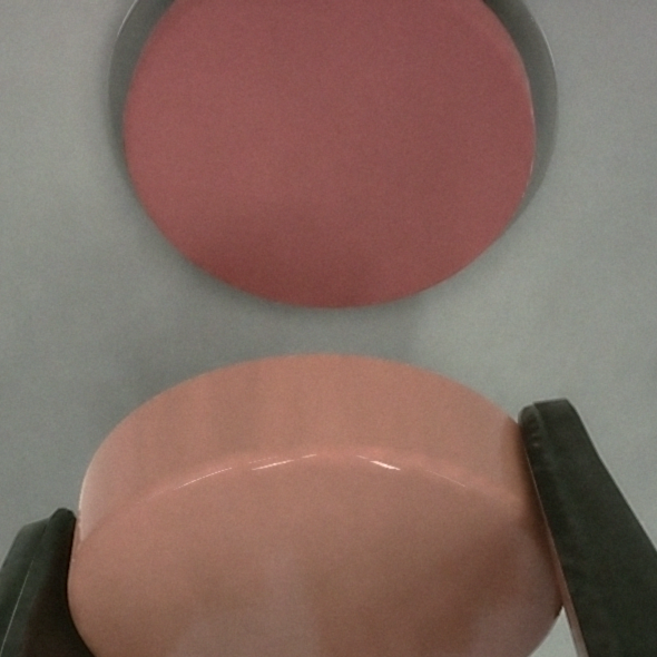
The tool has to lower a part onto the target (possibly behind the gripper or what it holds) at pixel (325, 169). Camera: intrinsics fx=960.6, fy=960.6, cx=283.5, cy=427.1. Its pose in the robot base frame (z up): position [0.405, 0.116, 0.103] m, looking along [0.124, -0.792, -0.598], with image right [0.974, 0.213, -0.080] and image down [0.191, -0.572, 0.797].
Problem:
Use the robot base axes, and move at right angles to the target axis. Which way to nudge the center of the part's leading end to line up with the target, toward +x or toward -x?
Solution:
-x
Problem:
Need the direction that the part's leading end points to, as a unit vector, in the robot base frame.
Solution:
[-0.06, -0.13, -0.99]
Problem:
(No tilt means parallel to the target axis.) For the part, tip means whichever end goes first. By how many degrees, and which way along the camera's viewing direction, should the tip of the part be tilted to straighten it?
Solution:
7° toward the camera
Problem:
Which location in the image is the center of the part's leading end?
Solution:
(313, 523)
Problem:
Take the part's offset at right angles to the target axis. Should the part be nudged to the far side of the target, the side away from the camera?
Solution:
No
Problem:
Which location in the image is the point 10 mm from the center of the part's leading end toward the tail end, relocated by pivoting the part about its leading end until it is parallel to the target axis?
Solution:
(308, 598)
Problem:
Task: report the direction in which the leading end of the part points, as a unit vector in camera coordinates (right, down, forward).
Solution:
[-0.01, -0.73, 0.69]
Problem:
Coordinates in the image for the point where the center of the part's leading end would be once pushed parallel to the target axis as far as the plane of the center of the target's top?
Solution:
(327, 327)
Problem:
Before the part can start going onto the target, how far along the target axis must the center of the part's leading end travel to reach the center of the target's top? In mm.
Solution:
32.3 mm
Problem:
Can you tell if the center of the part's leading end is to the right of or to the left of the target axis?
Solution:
Right
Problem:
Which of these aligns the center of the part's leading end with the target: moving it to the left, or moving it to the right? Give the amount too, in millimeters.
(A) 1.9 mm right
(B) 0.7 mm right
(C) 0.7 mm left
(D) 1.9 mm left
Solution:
D
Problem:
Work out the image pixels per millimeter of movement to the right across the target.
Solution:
8.4
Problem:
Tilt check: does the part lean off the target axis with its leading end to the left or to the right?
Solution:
Left
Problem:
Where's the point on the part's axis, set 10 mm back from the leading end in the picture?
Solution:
(316, 593)
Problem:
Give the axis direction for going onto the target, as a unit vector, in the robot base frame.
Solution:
[0.00, 0.00, -1.00]
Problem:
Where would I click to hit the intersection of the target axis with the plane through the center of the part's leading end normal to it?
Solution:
(307, 378)
